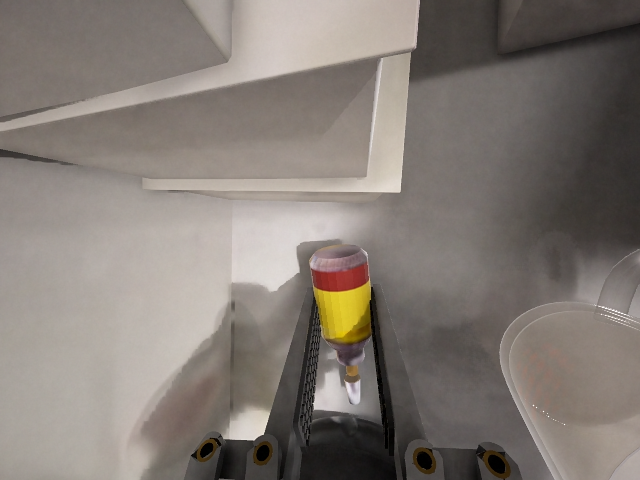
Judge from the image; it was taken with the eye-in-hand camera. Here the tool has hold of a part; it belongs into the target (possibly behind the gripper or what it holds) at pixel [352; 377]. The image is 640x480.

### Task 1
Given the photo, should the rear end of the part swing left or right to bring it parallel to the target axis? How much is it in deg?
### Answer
right, 1°

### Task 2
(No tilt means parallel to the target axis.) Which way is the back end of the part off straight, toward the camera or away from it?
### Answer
Toward the camera, by 7°.

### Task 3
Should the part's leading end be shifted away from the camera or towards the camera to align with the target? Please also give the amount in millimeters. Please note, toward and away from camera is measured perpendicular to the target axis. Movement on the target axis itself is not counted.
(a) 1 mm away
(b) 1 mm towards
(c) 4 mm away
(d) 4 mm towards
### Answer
c

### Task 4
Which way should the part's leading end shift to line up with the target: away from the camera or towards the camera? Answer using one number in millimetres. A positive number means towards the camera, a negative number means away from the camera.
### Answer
-4
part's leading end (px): x=352, y=371
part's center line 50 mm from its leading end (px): x=343, y=300
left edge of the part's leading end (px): x=346, y=372
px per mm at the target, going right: 1.5
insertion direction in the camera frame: [0.11, 0.99, 0.11]
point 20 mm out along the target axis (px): x=349, y=349
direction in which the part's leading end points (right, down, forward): [0.14, 0.96, 0.23]
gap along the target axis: 7 mm
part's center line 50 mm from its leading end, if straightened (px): x=344, y=295
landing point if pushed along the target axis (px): x=353, y=382
